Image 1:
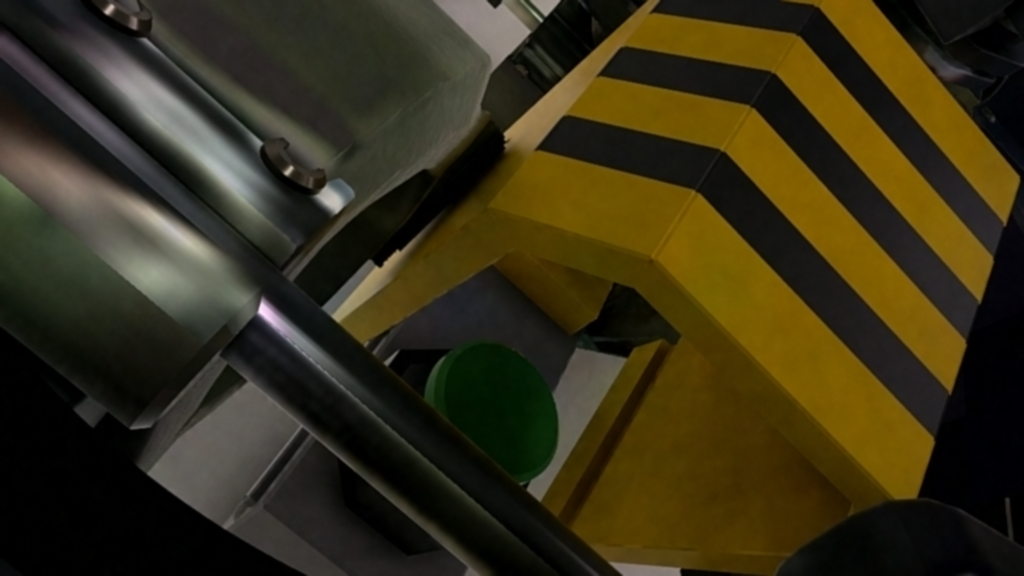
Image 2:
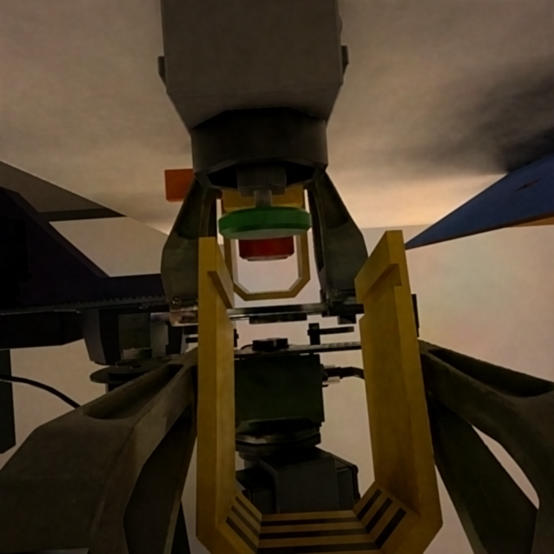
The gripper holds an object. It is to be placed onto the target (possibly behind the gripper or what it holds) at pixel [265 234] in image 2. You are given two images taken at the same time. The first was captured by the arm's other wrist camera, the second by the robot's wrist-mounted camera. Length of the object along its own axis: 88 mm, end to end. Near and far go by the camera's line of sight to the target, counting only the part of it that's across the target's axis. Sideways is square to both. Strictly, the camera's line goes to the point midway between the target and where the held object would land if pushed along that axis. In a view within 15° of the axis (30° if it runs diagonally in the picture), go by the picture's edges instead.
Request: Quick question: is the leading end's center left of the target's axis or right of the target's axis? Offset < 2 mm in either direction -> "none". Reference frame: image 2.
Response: Right

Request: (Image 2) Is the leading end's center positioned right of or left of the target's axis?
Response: Right

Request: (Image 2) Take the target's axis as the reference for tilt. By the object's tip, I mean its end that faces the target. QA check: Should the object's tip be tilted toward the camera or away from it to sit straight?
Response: The tip should be tilted 16° toward the camera.

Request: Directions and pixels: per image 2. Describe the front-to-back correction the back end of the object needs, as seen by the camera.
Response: Leaning away from the camera

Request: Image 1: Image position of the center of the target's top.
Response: (504, 406)

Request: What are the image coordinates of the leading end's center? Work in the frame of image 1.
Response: (494, 358)

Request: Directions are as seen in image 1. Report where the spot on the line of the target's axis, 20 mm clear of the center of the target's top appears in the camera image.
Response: (562, 370)

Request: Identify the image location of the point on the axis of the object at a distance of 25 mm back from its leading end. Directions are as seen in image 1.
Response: (558, 333)

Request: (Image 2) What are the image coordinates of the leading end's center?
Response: (296, 261)

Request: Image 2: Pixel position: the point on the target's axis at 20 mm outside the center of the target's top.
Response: (269, 292)

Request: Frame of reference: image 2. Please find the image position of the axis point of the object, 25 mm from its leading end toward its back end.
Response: (301, 333)

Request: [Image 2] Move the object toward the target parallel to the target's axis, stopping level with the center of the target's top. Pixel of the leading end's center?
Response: (294, 232)

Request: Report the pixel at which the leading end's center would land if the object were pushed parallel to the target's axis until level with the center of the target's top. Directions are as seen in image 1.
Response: (467, 376)
